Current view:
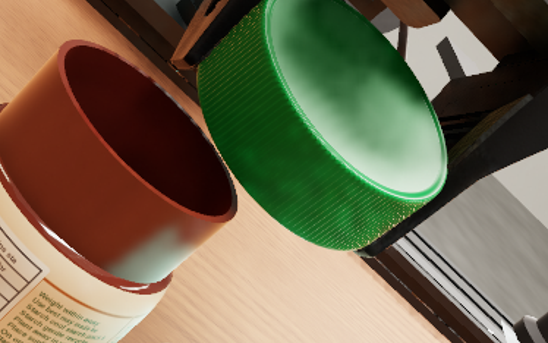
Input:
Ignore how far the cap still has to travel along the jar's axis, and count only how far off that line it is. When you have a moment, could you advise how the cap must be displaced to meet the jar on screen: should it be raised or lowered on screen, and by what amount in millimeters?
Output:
Raised, 27 mm

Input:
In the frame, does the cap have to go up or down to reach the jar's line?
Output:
It has to go up in the frame.

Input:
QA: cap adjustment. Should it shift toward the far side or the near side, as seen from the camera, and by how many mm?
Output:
Near side, 34 mm

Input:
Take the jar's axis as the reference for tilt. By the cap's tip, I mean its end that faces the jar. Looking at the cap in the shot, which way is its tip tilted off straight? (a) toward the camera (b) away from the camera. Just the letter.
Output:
b

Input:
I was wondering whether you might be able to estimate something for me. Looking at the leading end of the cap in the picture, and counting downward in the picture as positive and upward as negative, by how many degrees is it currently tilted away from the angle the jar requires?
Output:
-3.9°

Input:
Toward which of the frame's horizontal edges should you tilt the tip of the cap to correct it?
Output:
Toward the bottom edge

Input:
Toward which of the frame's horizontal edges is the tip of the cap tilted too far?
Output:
Toward the top edge
